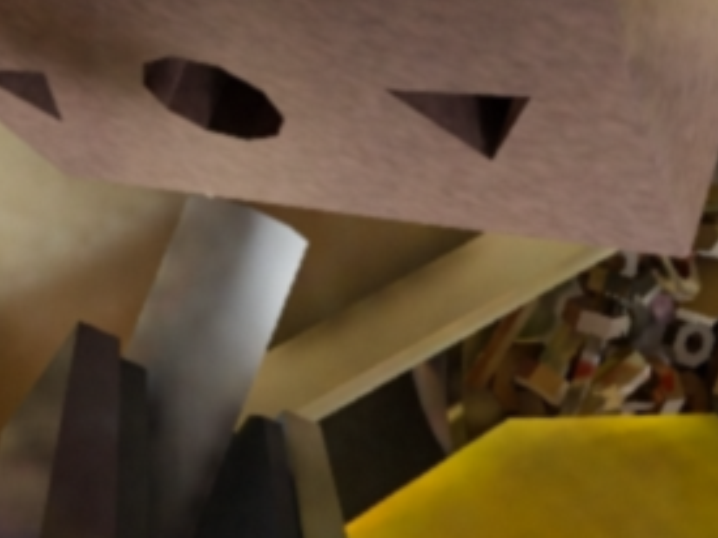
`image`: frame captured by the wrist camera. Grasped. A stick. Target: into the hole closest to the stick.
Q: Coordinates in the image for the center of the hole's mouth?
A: (211, 100)

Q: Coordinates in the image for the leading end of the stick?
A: (246, 223)

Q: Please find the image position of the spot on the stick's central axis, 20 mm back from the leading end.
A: (167, 421)

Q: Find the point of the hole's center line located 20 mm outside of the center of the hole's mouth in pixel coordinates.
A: (135, 285)

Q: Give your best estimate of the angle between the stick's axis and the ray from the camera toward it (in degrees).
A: 77°

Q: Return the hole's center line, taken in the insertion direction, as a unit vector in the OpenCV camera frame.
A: [0.36, -0.91, 0.22]

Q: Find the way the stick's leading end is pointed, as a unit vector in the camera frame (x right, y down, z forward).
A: [0.37, -0.92, 0.13]

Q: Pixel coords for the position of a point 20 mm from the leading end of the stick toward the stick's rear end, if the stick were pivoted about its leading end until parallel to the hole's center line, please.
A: (169, 420)

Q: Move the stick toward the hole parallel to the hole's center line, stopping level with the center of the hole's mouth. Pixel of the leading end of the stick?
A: (285, 125)

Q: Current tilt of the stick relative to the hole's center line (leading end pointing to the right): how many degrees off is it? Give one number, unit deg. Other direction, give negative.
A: 0

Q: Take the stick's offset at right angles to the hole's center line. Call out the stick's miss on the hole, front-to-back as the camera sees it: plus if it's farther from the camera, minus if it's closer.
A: -1 mm

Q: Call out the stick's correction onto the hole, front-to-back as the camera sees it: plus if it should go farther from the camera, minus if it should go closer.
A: +1 mm

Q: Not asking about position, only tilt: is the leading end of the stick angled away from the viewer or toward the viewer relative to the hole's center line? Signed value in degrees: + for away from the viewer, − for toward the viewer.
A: -5
